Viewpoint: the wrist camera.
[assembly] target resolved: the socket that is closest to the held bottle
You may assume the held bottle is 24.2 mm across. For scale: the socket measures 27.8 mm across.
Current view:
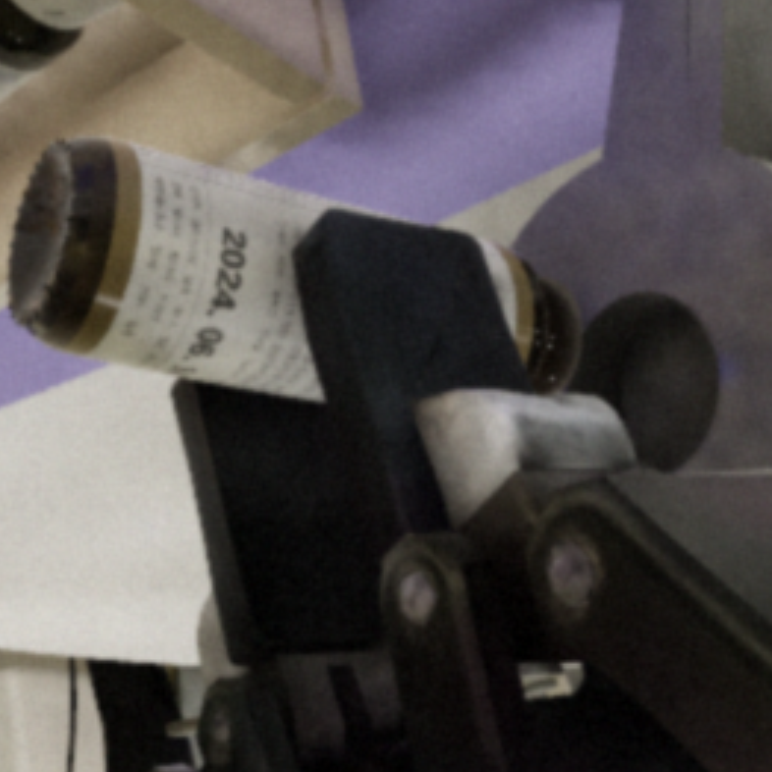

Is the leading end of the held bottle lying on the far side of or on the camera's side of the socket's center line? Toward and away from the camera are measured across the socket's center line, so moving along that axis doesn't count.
Far side

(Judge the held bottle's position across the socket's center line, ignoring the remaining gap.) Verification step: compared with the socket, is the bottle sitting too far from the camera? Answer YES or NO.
YES

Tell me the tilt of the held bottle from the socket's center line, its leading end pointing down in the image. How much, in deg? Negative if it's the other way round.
2.0

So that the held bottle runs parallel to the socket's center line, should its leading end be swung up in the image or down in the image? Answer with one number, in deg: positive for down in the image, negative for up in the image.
-2.0

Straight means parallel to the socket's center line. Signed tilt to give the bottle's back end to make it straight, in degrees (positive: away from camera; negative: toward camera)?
-5.3°

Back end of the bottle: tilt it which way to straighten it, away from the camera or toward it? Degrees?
Toward the camera, 5.3°

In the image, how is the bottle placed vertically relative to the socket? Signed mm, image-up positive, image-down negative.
+4.6 mm

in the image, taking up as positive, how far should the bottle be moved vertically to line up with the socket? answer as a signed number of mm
-4.6 mm
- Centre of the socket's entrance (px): [639, 386]
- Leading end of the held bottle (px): [536, 342]
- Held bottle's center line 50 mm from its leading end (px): [202, 273]
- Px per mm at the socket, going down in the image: 6.9
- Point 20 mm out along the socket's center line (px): [542, 377]
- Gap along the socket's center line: 17.6 mm
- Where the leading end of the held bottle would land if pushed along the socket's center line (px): [620, 353]
